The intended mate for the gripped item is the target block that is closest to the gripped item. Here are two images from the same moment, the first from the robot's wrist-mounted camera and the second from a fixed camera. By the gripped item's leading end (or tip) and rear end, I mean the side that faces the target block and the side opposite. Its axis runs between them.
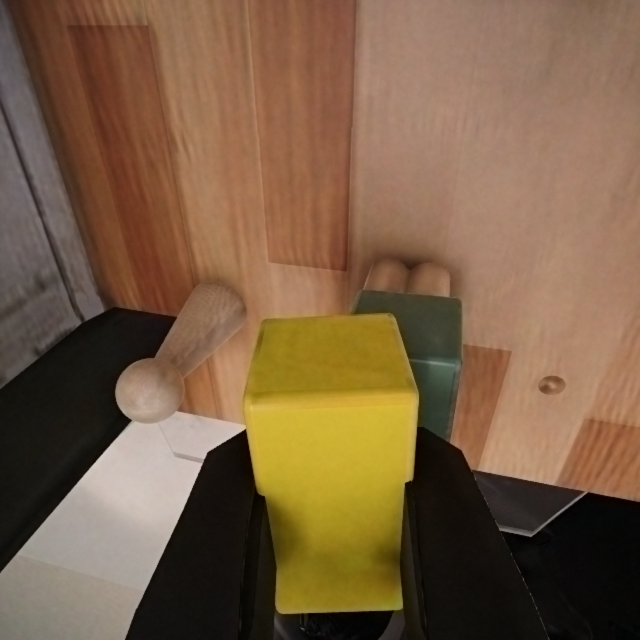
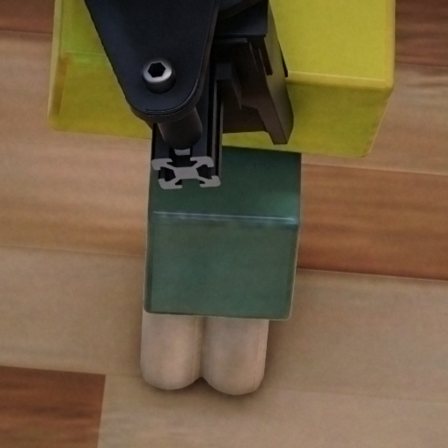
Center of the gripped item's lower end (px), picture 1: (332,422)
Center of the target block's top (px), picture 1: (394,400)
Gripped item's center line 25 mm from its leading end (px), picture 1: (335,508)
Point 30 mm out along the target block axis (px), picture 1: (376,508)
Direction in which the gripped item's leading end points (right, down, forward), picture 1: [0.00, -0.48, 0.88]
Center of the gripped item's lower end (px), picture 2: (211,80)
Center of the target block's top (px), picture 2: (226,161)
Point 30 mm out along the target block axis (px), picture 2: (234,49)
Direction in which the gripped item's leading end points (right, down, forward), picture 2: [-0.13, 0.42, 0.90]
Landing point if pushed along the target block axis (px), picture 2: (209,104)
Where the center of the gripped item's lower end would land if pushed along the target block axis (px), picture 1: (338,403)
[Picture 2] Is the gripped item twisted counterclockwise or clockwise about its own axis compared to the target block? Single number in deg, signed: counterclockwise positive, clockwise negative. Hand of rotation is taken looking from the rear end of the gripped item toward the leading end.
1
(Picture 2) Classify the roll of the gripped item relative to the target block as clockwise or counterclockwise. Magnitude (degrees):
Counterclockwise, 1 deg
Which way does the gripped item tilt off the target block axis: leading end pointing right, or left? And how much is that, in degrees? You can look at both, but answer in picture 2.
Left, 5 deg
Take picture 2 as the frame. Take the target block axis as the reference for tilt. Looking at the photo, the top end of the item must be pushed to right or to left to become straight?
left
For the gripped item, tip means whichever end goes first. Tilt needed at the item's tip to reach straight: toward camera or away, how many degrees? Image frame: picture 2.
Toward, 15°
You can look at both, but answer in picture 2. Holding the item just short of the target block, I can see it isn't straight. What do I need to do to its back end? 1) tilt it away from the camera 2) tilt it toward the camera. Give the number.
1
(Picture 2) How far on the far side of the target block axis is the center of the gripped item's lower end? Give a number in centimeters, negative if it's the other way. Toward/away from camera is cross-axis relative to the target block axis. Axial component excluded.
1.41
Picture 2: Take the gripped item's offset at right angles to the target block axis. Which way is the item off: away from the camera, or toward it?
away
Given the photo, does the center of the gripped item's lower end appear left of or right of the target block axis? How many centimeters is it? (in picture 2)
Left, 0.39 cm
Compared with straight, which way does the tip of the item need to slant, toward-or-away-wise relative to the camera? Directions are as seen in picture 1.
Toward the camera
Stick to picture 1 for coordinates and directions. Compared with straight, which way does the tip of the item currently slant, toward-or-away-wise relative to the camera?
Away from the camera
